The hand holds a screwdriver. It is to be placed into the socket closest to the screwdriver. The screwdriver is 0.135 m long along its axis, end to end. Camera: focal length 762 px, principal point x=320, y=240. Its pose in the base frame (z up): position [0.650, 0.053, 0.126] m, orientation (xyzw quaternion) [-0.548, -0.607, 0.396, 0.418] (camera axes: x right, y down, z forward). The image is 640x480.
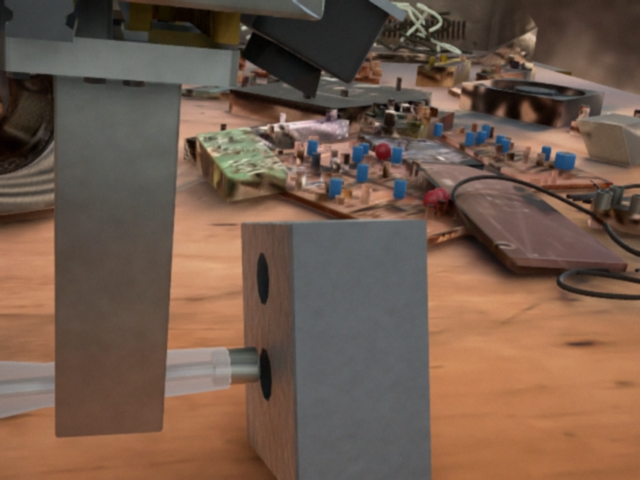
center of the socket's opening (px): x=265, y=374
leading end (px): x=257, y=364
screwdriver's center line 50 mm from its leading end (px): x=40, y=385
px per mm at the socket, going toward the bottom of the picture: 4.1
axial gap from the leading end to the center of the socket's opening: 2.7 mm
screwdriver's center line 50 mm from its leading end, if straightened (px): x=39, y=383
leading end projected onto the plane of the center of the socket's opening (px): x=268, y=363

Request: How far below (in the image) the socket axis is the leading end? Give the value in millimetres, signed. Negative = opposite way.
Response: -2.6

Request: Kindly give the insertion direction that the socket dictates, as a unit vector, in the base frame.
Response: [-0.34, 0.94, 0.00]

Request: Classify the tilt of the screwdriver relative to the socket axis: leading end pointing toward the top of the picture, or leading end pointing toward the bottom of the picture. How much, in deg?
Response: up, 0.6°

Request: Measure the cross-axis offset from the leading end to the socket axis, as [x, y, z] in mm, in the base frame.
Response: [-1.8, -0.7, -4.1]

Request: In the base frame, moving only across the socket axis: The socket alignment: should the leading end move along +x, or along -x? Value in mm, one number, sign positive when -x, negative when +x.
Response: 1.8

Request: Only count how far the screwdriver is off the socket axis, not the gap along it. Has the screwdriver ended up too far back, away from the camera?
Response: No

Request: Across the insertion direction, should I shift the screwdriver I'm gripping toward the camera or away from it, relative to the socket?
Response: I should shift it away from the camera.

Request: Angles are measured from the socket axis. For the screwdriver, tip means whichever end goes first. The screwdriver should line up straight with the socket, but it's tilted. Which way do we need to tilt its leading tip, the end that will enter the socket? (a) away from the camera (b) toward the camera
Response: a

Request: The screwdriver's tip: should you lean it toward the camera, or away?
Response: away
